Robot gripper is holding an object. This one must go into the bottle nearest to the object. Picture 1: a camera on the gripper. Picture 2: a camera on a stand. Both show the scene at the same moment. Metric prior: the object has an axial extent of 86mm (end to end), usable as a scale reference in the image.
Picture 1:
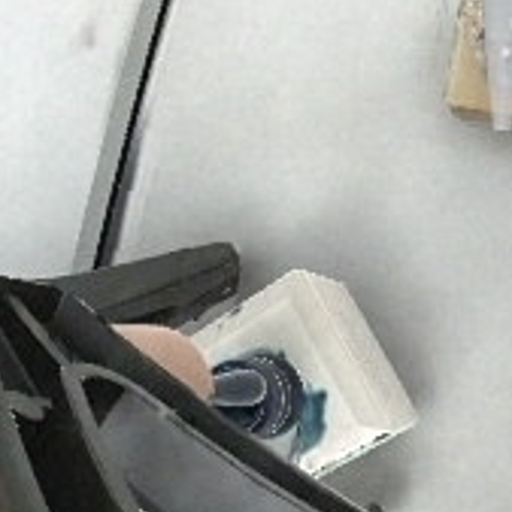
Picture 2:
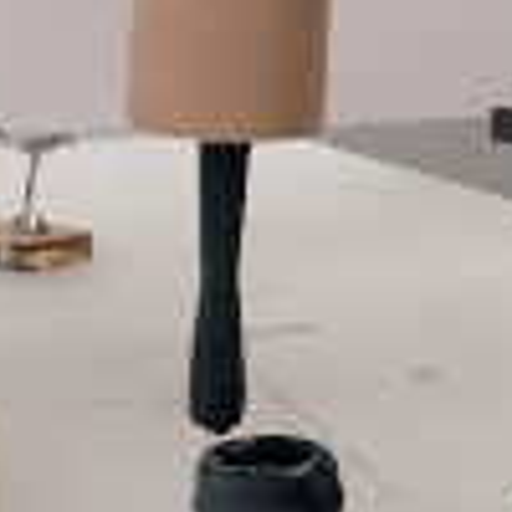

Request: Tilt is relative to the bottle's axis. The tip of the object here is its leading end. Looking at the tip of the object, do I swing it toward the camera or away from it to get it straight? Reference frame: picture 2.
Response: Toward
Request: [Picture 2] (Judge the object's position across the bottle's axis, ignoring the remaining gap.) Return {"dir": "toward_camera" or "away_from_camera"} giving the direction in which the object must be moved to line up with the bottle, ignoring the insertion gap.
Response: {"dir": "toward_camera"}
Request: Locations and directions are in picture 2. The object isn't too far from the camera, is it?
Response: Yes, it is.
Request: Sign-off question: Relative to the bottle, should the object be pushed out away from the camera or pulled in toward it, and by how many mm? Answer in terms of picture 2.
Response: In toward the camera, 2.3 mm
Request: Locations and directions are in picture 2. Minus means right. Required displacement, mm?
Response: -3.9 mm
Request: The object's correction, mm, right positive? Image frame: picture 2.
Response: 3.9 mm
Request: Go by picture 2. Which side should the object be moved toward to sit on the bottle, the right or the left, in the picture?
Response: right
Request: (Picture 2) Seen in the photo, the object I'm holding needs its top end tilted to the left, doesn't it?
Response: Yes
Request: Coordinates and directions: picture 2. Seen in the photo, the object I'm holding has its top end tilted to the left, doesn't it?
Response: No
